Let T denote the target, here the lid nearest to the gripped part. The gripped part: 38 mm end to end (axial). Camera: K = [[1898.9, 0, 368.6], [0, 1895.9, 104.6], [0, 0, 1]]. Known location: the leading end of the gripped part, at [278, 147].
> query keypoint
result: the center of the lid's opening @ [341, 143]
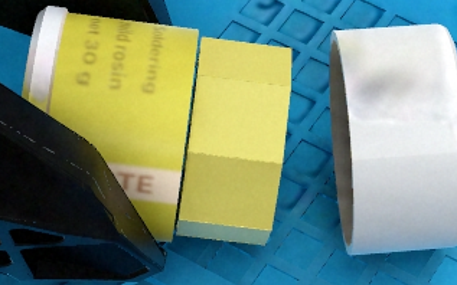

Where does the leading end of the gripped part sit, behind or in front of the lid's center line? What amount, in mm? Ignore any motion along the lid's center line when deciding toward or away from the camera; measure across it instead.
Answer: Unclear from this view: probably between 4.0 mm in front and 8.0 mm behind. A closer look or another angle would help.
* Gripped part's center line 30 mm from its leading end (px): [81, 123]
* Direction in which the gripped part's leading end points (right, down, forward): [0.99, 0.13, 0.10]
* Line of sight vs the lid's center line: 85 degrees
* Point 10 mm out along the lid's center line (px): [275, 147]
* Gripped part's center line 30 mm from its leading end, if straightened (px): [80, 162]
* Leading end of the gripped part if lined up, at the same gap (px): [278, 147]
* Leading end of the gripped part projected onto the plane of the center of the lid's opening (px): [341, 142]
